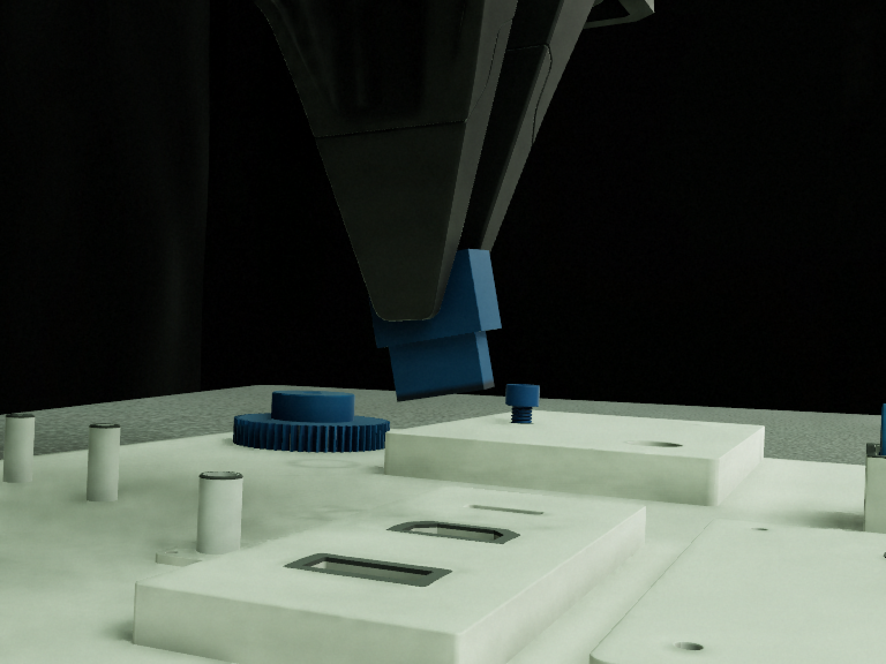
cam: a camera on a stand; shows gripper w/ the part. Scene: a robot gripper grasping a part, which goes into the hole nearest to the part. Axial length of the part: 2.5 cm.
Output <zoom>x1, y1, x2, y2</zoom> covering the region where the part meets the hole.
<zoom>250, 264, 650, 664</zoom>
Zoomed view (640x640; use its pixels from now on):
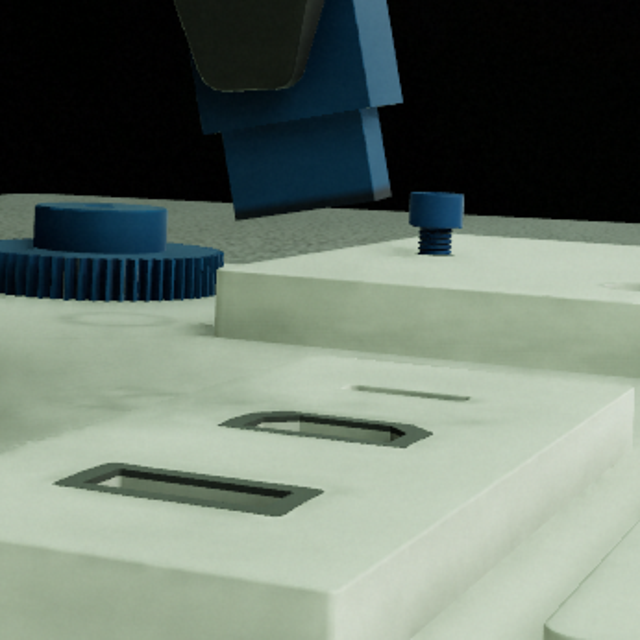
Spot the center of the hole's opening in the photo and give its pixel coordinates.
[330, 426]
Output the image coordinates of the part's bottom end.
[318, 207]
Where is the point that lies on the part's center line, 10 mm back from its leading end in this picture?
[304, 122]
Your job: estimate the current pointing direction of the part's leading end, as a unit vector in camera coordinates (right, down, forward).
[0.16, 0.99, -0.01]
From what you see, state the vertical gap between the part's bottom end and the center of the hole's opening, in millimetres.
26 mm
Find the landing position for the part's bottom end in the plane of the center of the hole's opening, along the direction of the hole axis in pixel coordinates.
[309, 425]
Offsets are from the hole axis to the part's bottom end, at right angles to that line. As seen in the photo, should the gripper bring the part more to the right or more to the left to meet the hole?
It should bring it more to the right.
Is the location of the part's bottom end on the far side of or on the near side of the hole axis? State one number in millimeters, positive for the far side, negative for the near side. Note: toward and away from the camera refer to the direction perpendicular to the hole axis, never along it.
0
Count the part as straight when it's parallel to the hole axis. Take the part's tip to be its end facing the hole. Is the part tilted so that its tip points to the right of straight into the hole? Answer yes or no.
yes
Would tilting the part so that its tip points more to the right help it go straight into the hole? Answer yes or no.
no
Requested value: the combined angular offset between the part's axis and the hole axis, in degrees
12°
